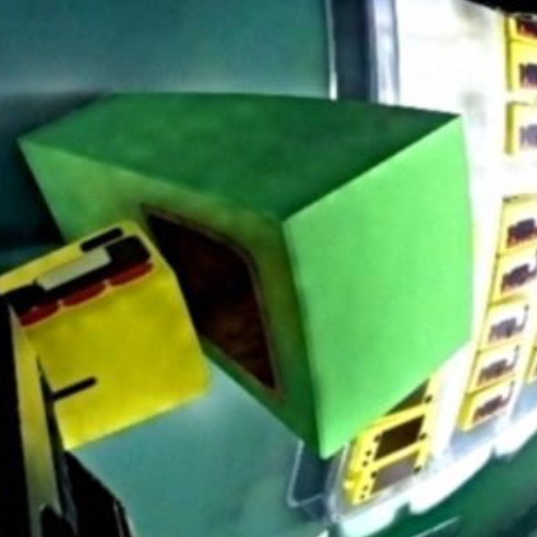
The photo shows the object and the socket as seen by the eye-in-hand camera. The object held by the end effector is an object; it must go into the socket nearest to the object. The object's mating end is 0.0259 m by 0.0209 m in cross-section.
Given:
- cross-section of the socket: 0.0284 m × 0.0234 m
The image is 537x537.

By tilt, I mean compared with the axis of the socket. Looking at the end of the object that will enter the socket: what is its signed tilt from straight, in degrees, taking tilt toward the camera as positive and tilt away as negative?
11°
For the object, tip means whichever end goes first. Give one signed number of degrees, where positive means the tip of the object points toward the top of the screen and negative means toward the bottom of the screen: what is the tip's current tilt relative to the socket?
-6
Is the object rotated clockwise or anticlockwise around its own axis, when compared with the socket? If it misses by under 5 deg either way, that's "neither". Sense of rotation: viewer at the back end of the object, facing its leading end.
neither
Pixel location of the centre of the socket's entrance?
[209, 295]
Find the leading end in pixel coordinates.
[172, 295]
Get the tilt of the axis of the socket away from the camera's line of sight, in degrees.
70
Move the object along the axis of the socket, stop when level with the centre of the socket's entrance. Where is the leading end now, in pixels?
[201, 279]
